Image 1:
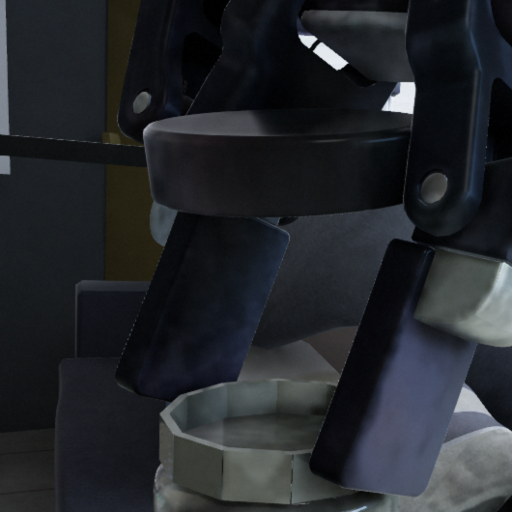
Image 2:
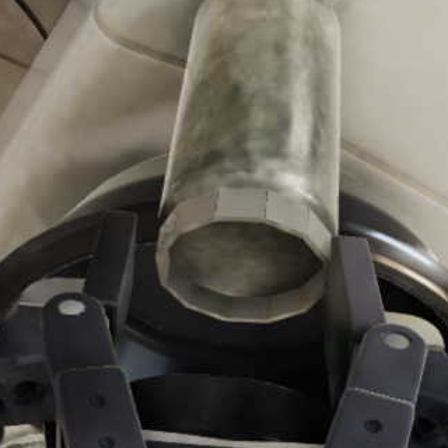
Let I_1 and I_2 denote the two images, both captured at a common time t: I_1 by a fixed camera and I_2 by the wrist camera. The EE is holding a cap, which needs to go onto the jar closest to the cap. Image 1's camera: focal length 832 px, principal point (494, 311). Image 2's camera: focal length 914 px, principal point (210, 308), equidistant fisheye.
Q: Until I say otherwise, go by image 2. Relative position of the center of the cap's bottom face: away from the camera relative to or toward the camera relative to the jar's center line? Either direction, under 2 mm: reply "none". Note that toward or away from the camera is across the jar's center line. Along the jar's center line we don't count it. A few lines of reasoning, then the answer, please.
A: Image 2: leading end at (220, 417), jar at (243, 273)
Image 1: leading end at (298, 189), jar at (283, 411)
Let g be the gap along the axis, d the offset away from image 2's camera, and s the offset to the right in image 2
s ≈ -1.6 mm
In image 2 it looks 27.9 mm out along the axis: 0.8 g + 0.6 d = 27.9
In image 1 it looks 36.1 mm out along the axis: 0.95 g - 0.22 d - 0.23 s = 36.1
Solving: g = 37.0 mm, d = -2.8 mm
Answer: Toward
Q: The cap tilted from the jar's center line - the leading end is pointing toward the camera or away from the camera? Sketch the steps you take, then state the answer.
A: If it were straight, the cap would be seen about 62° from end-on
It's seen about 71° from end-on
Its tail end leans 71 - 62 = 9° away from the camera, so its leading end points toward the camera
Answer: Toward
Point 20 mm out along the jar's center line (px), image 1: (288, 295)
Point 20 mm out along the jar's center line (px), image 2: (235, 351)
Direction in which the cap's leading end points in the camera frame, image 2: [0.10, -0.89, 0.43]
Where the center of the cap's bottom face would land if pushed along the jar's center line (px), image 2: (236, 264)
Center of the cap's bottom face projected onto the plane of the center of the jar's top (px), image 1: (289, 405)
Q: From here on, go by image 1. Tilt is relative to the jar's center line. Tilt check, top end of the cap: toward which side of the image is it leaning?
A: Left
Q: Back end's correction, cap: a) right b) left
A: a
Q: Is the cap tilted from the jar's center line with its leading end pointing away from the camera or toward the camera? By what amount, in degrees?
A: Away, 6 degrees
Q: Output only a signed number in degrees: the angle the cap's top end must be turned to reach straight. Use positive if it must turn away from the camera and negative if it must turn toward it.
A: 6
